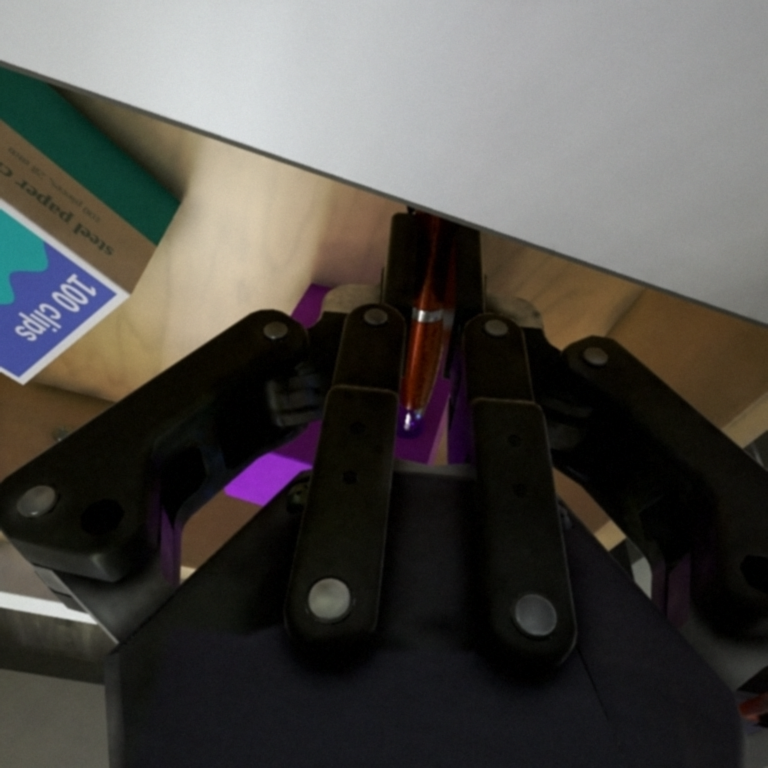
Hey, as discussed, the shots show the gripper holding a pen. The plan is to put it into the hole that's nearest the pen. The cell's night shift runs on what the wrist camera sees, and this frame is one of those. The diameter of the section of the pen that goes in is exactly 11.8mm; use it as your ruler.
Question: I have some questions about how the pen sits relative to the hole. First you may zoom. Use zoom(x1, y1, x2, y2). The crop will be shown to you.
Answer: zoom(320, 310, 500, 490)
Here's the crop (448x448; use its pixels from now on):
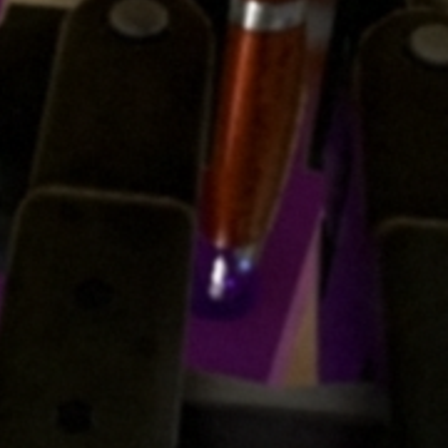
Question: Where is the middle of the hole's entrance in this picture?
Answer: (218, 286)
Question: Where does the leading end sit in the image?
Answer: (221, 291)
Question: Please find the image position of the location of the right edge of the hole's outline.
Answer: (262, 292)
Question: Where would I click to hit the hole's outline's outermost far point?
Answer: (223, 252)
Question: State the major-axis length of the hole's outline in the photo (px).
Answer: 88
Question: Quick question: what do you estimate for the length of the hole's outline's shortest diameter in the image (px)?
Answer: 68
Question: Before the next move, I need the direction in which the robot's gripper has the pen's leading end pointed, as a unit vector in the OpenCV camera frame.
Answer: [-0.06, 0.67, 0.74]
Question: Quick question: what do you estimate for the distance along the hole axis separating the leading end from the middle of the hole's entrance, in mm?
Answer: 4.5
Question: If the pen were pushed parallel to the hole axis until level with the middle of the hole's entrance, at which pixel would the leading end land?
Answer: (218, 312)
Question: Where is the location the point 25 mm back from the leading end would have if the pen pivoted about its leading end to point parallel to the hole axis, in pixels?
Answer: (240, 164)
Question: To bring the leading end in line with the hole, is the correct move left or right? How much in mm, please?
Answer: 0.6 mm left
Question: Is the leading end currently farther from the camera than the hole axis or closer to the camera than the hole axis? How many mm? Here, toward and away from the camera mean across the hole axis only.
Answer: 4.6 mm closer
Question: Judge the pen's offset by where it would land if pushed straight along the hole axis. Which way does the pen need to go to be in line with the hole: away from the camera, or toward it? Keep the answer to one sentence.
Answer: It needs to go away from the camera.
